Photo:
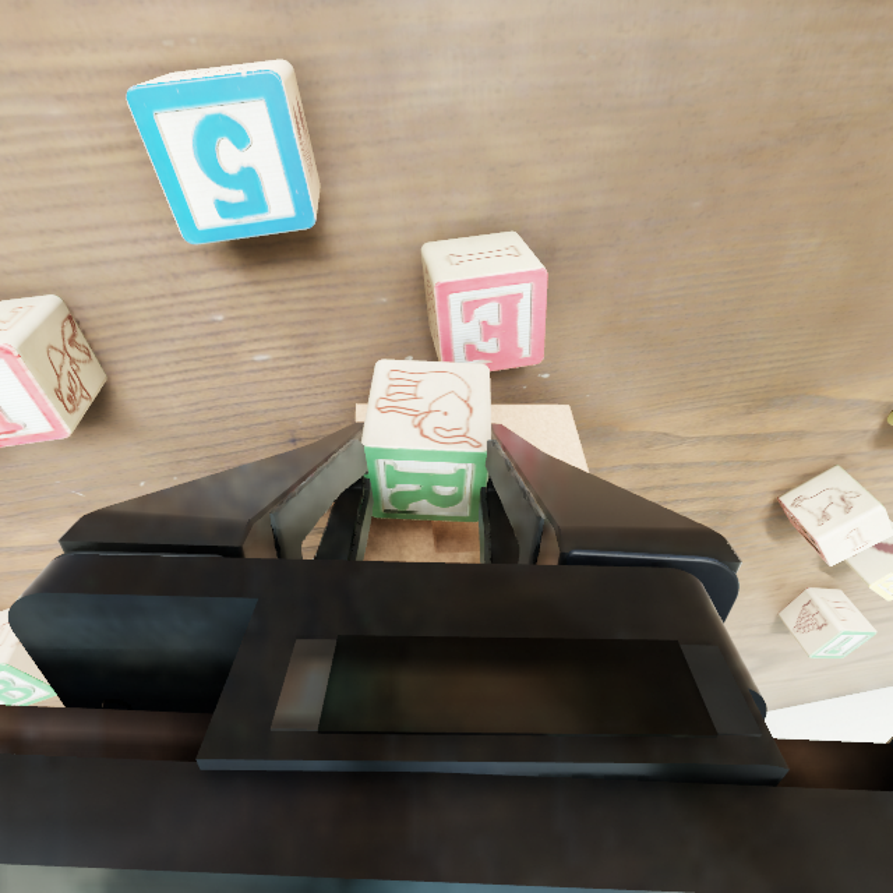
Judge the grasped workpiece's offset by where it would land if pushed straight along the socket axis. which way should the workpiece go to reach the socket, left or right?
right

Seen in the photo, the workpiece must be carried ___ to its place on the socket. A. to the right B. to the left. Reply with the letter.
A

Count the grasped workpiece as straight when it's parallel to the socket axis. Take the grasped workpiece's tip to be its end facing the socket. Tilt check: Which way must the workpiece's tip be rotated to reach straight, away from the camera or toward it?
The tip must be rotated 5° away from the camera.

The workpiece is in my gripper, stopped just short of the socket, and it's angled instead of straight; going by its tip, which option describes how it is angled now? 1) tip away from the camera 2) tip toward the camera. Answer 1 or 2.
2

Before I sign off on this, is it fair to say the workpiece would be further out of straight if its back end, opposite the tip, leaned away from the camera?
Yes

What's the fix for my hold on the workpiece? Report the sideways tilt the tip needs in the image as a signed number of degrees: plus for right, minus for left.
-9°

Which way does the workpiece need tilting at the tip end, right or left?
Left

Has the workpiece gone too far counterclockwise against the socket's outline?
No

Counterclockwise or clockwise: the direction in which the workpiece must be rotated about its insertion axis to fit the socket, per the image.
counterclockwise

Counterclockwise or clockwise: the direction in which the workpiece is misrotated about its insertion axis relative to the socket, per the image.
clockwise
